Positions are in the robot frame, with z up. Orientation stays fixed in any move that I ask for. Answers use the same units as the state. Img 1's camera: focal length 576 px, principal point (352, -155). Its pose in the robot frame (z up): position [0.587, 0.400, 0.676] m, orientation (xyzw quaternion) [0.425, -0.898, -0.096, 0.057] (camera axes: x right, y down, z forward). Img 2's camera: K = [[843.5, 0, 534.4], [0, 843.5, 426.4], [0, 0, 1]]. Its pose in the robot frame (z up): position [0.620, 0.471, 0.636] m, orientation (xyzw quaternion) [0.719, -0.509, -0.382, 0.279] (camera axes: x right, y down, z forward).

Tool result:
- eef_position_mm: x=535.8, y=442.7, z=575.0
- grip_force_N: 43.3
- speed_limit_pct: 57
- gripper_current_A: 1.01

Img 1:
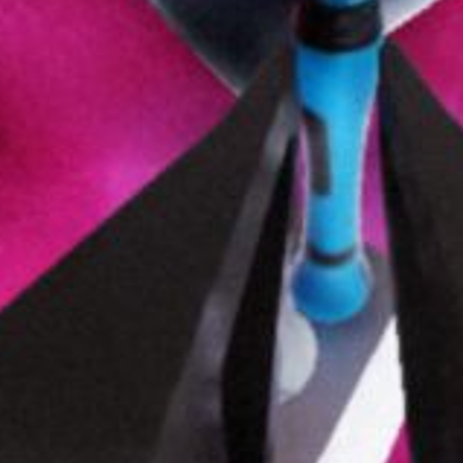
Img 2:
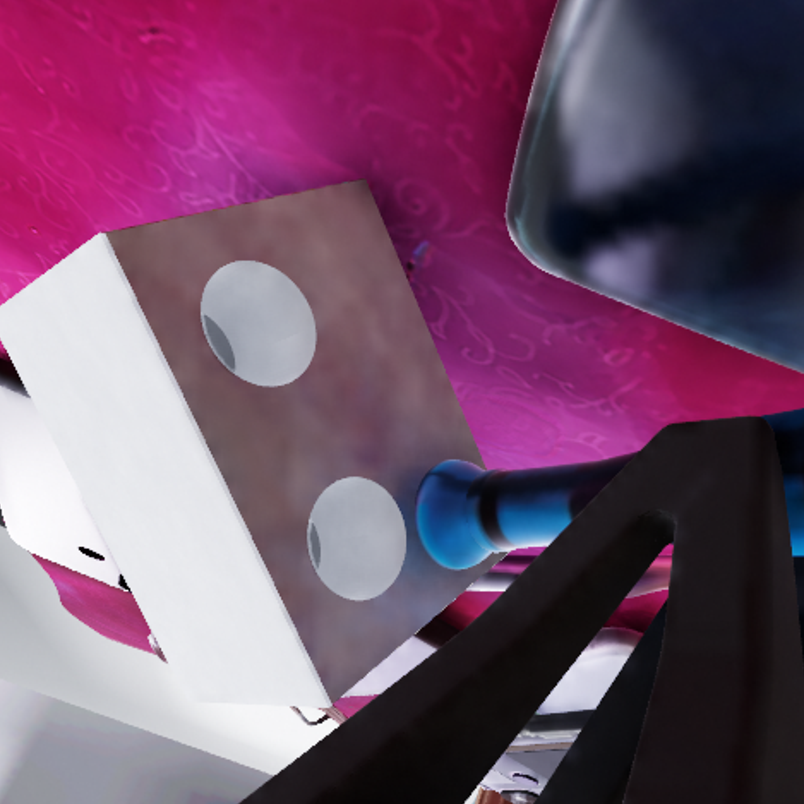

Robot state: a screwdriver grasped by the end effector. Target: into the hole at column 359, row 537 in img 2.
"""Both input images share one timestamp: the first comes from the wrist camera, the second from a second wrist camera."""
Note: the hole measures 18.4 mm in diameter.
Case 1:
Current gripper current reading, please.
1.01 A

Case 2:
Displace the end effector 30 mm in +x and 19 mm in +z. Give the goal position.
x=565.8, y=442.7, z=594.0

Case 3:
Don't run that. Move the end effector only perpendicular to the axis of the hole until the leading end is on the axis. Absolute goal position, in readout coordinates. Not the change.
x=543.4, y=451.6, z=585.8
